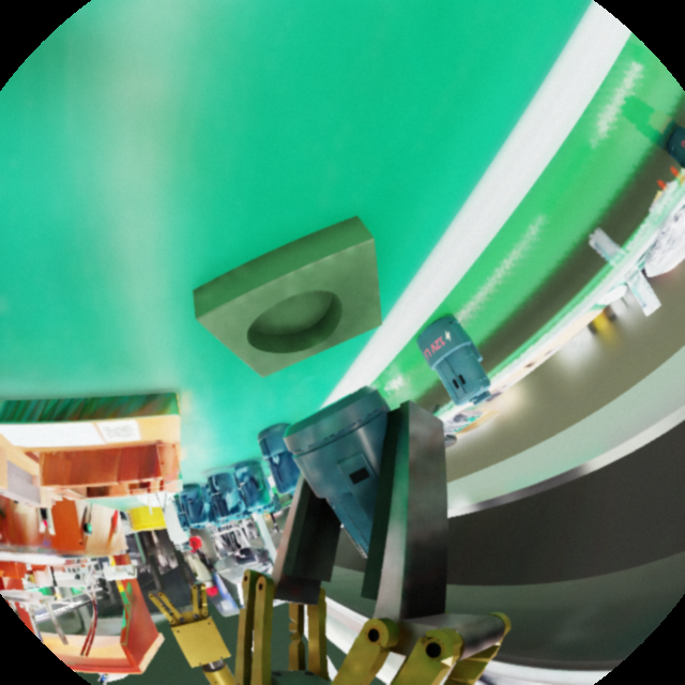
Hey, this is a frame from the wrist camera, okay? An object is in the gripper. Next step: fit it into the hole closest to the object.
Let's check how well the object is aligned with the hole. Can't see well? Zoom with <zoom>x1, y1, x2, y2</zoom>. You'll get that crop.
<zoom>110, 280, 450, 620</zoom>
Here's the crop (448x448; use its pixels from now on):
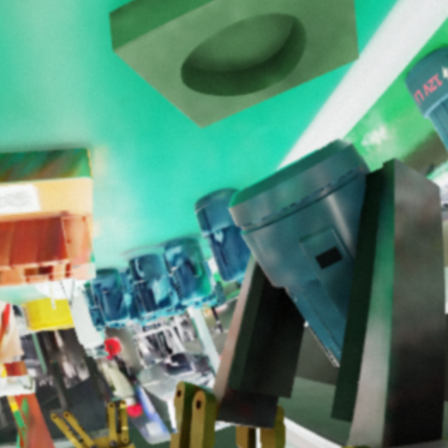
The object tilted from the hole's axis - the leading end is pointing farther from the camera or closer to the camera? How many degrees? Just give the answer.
Closer, 18°
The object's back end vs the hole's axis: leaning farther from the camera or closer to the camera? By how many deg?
Farther, 18°
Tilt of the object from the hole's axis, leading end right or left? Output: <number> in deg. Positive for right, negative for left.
-6
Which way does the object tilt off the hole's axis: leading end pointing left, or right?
Left
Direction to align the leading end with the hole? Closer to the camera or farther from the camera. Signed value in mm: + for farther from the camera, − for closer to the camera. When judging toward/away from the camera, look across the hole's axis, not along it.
-3
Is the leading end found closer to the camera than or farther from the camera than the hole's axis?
Farther
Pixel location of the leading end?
x=287, y=165
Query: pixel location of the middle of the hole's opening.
x=247, y=60
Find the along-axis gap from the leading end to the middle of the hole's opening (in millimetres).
41 mm
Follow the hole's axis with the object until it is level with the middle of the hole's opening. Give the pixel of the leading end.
x=247, y=65
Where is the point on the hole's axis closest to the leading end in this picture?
x=287, y=162
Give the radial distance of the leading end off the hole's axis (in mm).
3 mm
